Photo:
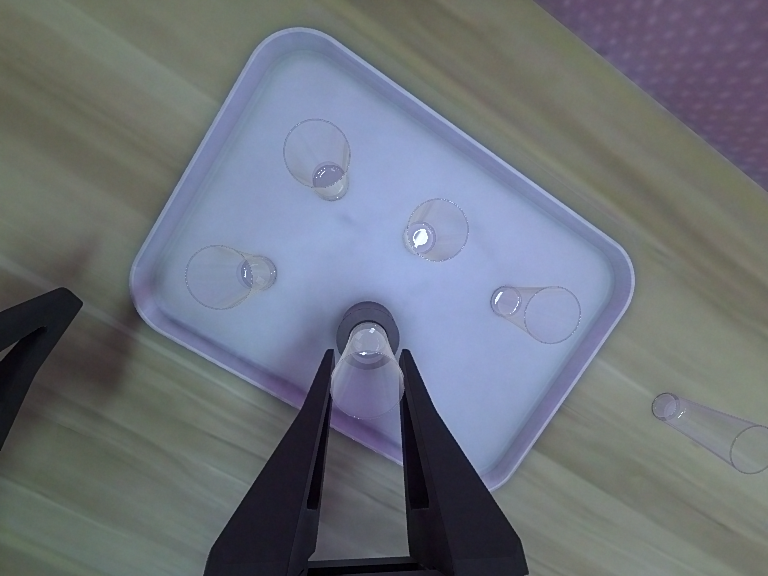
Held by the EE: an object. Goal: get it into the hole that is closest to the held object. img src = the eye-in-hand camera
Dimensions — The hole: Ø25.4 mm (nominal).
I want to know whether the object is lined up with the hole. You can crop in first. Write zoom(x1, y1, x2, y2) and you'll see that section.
zoom(300, 300, 430, 430)
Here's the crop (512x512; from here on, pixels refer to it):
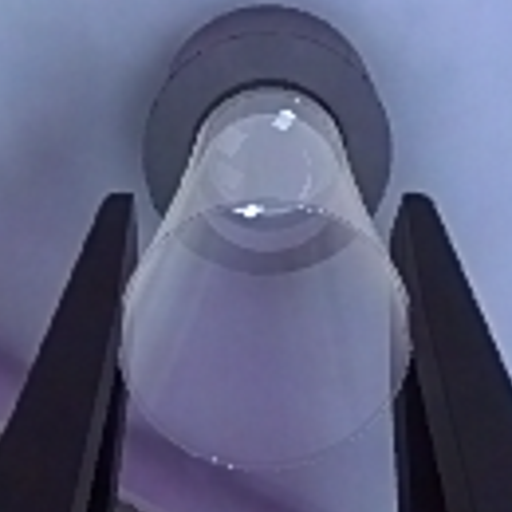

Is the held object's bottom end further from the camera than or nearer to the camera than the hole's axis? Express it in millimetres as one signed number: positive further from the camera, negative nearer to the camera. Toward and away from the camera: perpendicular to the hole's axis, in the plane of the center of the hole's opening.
0

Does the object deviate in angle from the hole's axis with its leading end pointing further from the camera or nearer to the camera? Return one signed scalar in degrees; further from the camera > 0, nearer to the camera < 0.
-5

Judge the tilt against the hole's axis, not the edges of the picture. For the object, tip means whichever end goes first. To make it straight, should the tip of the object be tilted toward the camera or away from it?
The tip should be tilted 5° away from the camera.

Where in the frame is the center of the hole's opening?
(268, 155)

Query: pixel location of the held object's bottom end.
(269, 155)

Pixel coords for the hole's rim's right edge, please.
(346, 153)

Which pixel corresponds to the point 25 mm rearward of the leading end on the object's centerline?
(267, 223)

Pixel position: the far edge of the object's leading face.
(270, 224)

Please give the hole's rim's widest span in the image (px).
157 px

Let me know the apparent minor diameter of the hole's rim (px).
151 px

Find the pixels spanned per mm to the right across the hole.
6.2

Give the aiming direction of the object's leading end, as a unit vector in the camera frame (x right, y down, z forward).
[-0.04, -0.19, 0.98]

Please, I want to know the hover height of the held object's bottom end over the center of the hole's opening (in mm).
1 mm

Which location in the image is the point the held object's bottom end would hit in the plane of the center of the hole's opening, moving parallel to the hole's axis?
(269, 153)

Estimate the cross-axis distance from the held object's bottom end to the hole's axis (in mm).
0 mm
